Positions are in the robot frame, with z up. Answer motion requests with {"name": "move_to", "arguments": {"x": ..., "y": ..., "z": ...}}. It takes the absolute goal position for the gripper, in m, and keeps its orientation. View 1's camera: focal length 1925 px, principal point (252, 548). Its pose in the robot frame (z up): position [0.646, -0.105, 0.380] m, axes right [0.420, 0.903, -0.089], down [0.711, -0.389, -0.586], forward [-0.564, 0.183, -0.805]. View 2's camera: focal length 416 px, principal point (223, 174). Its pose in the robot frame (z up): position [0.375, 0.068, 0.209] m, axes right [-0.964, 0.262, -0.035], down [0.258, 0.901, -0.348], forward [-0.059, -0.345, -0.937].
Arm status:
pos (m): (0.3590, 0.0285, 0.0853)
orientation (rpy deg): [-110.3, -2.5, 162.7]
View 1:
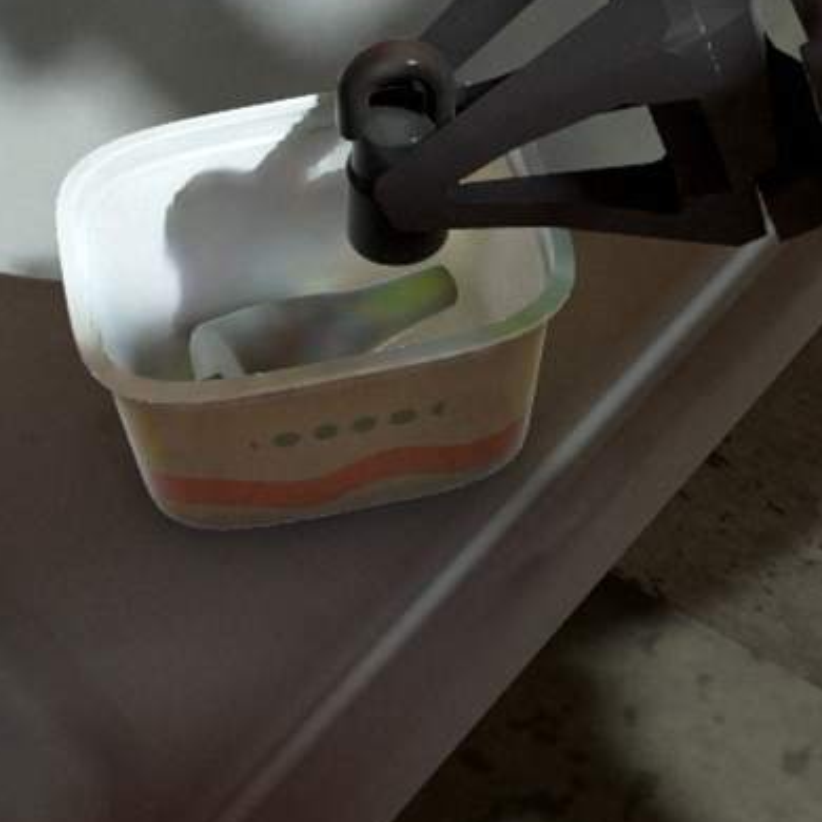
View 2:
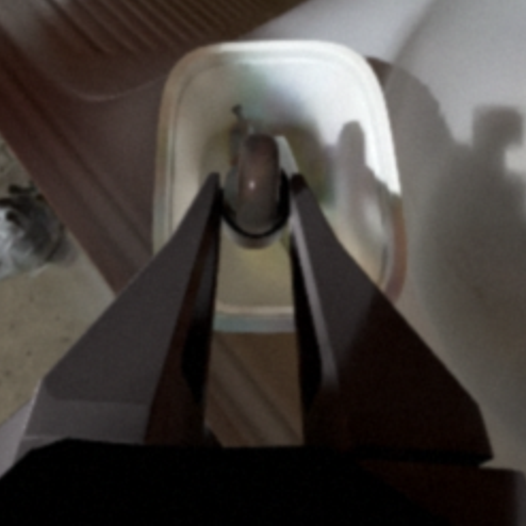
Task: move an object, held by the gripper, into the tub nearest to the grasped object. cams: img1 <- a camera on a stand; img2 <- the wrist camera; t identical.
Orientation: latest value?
[-110.3, -2.5, 162.7]

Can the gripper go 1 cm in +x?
{"name": "move_to", "arguments": {"x": 0.3690, "y": 0.0285, "z": 0.0853}}
